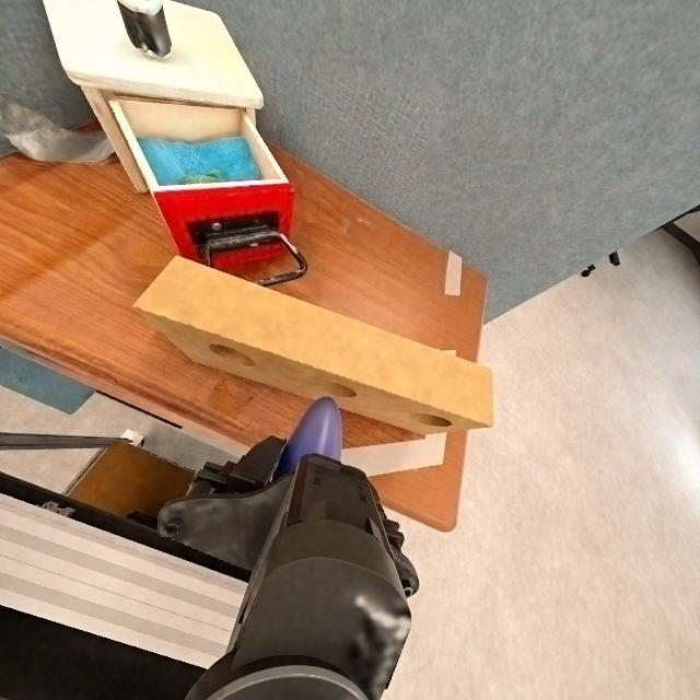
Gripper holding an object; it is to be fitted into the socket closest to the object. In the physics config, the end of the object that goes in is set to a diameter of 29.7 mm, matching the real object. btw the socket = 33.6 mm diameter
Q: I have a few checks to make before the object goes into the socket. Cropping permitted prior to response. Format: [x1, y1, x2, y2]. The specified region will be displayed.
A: [290, 340, 410, 460]
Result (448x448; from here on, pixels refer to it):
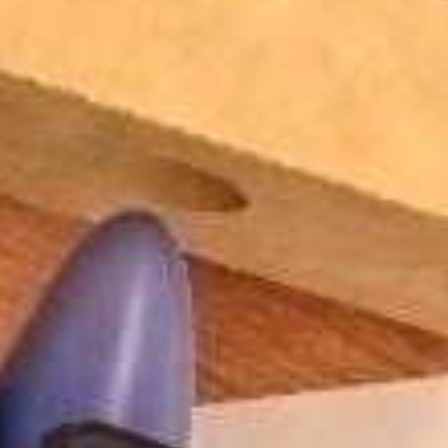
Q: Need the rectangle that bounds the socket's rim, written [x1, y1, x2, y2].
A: [91, 150, 247, 213]
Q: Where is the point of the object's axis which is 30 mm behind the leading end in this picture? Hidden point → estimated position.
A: [98, 373]
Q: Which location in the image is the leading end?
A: [145, 211]
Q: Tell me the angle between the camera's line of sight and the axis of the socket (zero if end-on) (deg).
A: 74°
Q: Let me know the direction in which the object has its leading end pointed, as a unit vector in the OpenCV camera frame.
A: [0.23, -0.85, 0.47]
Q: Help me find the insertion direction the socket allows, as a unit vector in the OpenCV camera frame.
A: [0.25, -0.86, 0.44]
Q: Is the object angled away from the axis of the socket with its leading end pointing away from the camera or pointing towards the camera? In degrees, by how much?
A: away, 2°
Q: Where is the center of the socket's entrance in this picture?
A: [168, 183]
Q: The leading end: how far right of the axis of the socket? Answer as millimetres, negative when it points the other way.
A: -2.9
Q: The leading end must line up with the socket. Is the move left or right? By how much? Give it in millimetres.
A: right, 2.9 mm
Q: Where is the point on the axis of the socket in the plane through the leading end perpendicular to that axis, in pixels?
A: [156, 226]
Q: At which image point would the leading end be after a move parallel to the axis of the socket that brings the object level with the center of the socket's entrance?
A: [158, 167]
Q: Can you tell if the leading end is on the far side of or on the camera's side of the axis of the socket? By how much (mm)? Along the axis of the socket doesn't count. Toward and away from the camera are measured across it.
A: Unclear from this view: probably between 20.0 mm to the camera's side and 7.0 mm to the camera's side. A closer look or another angle would help.
